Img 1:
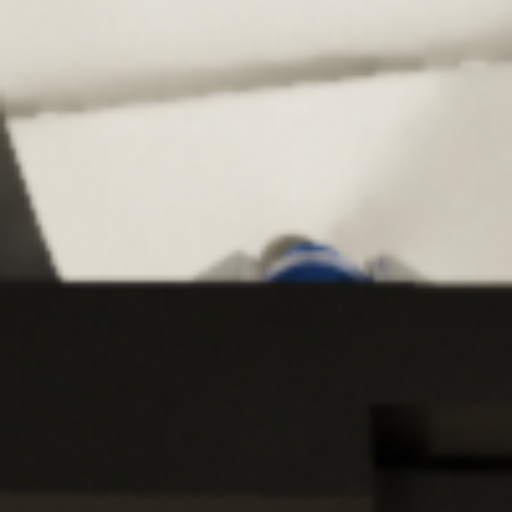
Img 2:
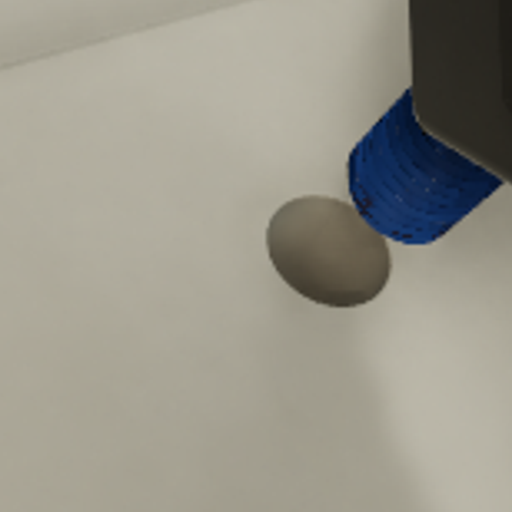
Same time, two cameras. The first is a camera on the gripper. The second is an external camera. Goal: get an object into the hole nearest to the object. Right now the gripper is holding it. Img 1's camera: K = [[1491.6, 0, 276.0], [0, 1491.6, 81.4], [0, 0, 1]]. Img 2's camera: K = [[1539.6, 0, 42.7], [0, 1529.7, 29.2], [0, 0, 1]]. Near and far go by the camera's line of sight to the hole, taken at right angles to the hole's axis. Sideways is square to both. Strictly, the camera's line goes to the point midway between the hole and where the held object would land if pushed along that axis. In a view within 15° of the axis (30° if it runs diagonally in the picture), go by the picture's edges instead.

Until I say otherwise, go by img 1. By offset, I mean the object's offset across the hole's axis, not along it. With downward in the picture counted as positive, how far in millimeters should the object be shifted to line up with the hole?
-1 mm

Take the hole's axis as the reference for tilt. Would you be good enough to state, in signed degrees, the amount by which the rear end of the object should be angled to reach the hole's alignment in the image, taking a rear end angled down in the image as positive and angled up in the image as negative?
-9°

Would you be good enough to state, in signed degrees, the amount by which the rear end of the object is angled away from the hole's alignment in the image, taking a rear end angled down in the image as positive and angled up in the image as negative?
+9°

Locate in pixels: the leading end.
(312, 277)

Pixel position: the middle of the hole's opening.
(294, 270)

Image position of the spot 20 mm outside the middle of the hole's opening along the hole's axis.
(297, 272)

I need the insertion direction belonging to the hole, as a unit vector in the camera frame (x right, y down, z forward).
[0.00, 0.12, 0.99]

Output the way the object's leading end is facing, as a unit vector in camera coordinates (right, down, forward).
[0.03, -0.05, 1.00]

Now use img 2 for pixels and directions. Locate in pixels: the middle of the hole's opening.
(329, 248)

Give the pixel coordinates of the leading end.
(401, 187)

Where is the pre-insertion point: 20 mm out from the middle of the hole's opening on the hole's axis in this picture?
(436, 82)

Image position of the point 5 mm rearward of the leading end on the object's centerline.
(432, 156)

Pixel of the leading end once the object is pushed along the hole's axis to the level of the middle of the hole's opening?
(358, 251)

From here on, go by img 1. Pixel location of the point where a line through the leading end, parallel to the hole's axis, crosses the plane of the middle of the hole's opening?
(311, 276)
